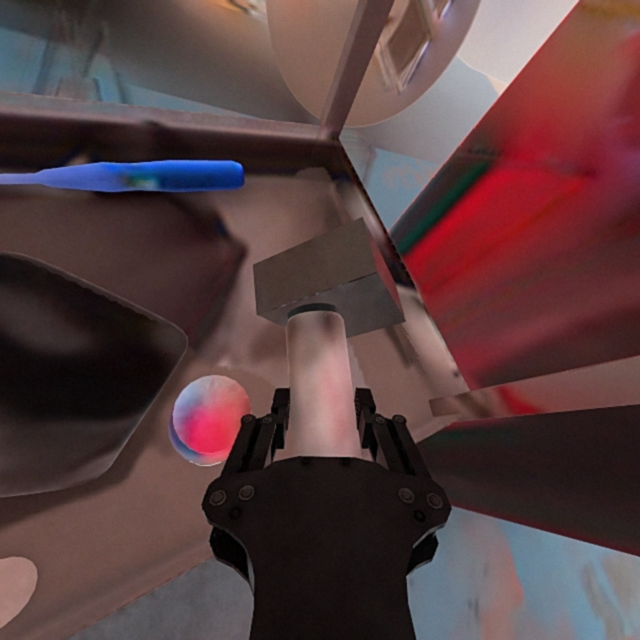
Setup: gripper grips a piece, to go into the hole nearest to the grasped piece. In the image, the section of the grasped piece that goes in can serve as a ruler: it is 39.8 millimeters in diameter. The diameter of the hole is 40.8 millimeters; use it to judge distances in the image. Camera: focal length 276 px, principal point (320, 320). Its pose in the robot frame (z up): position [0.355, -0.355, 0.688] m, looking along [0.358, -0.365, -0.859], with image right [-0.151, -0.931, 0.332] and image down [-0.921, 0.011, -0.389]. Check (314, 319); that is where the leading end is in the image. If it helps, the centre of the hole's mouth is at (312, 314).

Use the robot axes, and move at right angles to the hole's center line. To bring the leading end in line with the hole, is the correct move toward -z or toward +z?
-z
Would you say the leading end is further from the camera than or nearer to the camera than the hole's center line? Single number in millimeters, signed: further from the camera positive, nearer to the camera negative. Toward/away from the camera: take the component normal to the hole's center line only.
-23
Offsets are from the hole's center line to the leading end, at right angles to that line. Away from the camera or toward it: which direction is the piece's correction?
Away from the camera.
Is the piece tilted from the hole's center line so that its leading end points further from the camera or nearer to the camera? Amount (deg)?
nearer, 4.6 deg
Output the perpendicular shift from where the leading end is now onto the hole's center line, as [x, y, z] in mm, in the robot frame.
[0.0, -7.5, -21.3]
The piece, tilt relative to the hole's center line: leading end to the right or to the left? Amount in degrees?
right, 3.2 deg
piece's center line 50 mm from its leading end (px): (321, 395)
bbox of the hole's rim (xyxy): [286, 303, 338, 324]
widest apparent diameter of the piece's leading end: 55 px
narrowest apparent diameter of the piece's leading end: 16 px
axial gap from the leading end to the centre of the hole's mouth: 13 mm
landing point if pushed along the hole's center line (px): (311, 302)
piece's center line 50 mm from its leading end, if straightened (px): (326, 394)
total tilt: 5.7 deg
